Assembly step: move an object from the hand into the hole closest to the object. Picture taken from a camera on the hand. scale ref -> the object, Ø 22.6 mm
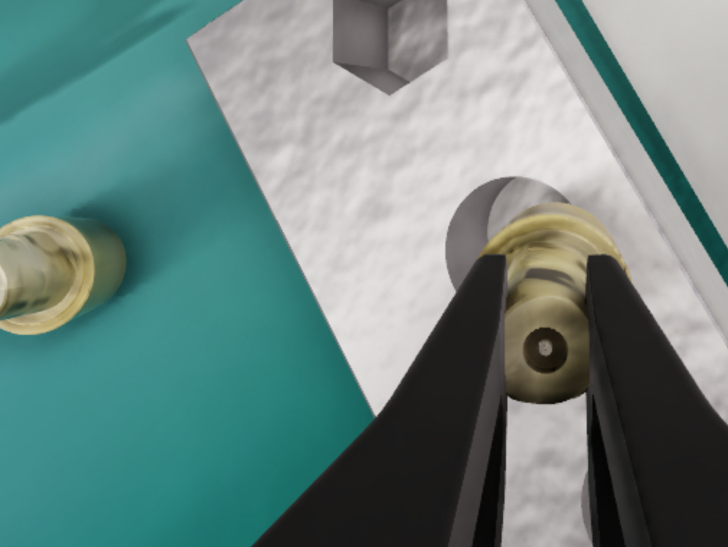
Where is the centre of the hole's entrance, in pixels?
[516, 253]
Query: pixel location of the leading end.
[556, 266]
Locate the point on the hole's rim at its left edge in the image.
[444, 250]
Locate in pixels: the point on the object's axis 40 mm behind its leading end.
[543, 349]
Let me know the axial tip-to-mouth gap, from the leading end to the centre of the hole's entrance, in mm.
4.1 mm
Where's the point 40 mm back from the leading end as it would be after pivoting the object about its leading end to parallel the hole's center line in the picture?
[480, 324]
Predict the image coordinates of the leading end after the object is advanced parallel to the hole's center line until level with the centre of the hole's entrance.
[561, 262]
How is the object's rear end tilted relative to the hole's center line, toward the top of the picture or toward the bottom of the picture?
down
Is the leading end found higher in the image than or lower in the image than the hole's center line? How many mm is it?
lower, 1.2 mm
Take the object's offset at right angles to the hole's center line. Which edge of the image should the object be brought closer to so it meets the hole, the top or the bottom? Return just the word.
top
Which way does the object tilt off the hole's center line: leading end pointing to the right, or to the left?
left
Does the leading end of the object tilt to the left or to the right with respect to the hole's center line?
left
